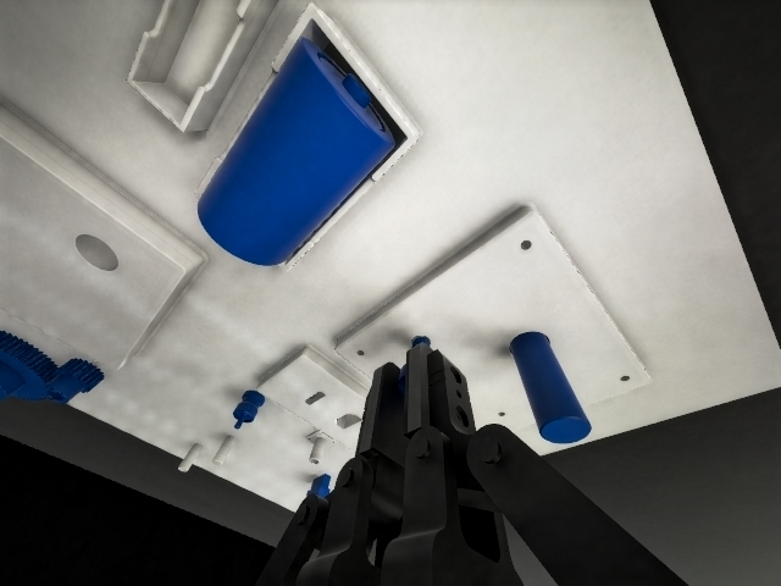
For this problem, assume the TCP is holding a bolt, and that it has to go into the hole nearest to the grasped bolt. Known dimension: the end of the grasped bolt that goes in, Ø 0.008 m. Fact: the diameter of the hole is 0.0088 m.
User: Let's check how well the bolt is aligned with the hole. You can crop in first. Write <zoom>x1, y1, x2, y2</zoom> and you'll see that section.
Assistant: <zoom>350, 270, 480, 400</zoom>
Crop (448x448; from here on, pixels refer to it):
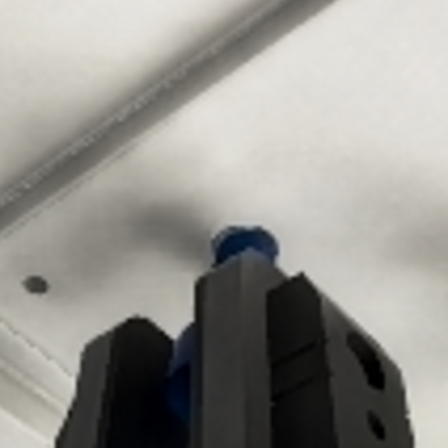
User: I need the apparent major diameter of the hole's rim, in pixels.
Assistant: 65 px
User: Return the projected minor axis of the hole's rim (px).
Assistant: 47 px
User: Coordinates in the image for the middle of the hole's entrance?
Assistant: (244, 249)
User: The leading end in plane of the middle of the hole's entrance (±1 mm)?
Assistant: yes
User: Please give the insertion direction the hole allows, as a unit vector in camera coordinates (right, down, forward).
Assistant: [0.10, -0.55, 0.83]
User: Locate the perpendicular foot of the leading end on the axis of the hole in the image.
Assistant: (244, 253)
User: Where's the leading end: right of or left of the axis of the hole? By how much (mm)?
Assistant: right, 0.2 mm
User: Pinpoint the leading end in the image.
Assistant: (245, 254)
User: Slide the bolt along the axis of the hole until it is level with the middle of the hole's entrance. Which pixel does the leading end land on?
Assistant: (246, 249)
